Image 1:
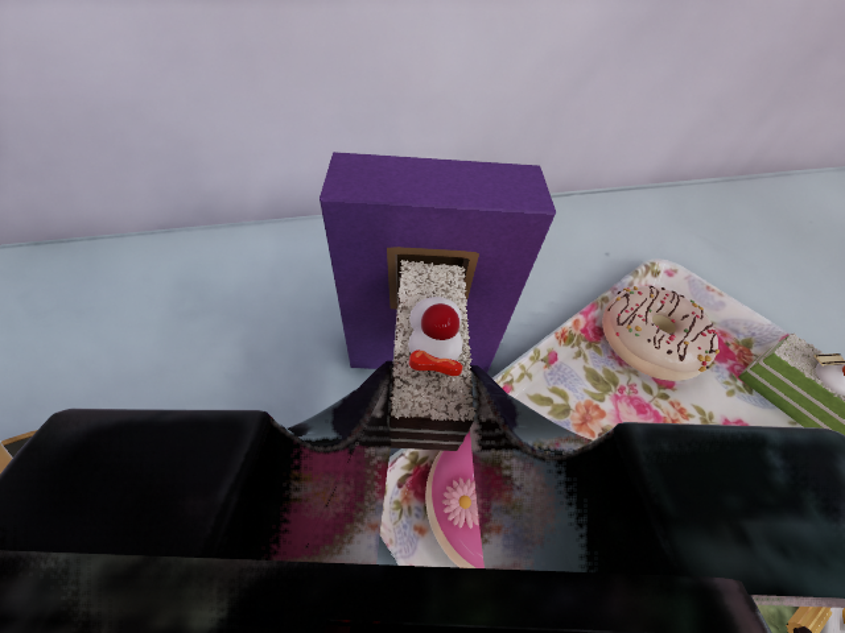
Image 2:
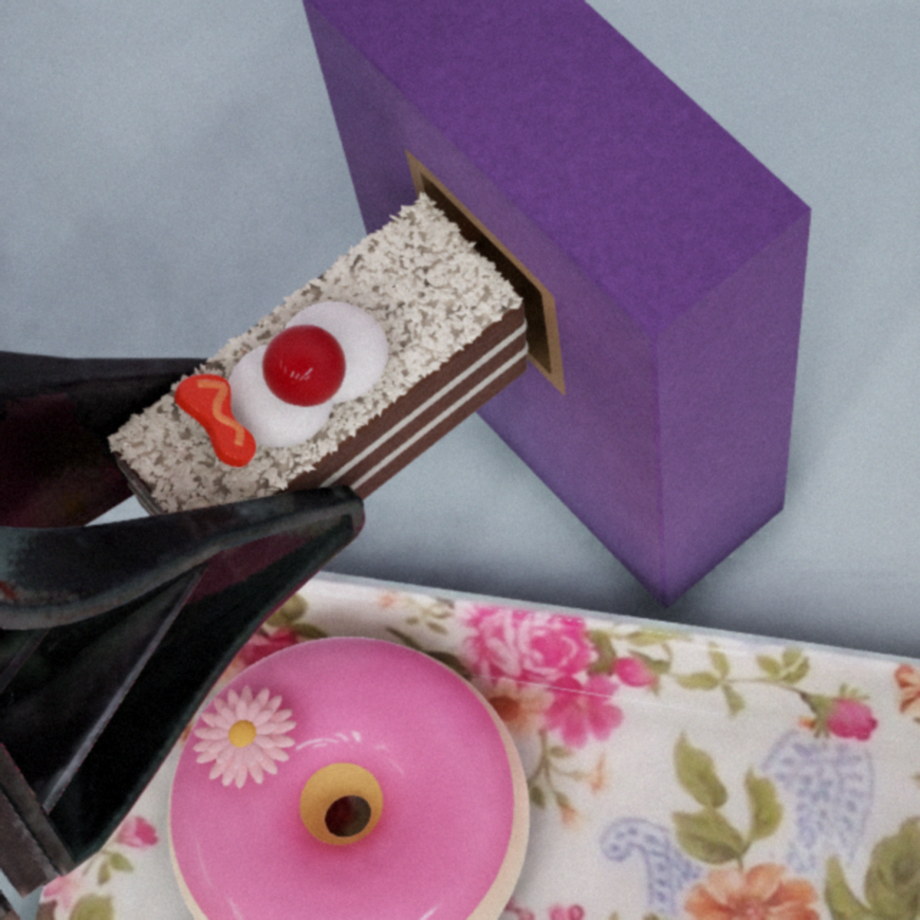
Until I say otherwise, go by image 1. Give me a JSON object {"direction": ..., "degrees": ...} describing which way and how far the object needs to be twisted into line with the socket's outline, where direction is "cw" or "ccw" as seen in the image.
{"direction": "ccw", "degrees": 3}
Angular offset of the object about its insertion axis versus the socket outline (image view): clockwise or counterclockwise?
clockwise
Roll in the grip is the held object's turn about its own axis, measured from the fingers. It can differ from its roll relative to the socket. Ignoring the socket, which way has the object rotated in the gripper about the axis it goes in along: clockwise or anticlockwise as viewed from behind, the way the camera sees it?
clockwise
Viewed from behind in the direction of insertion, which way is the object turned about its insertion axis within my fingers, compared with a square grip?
Clockwise
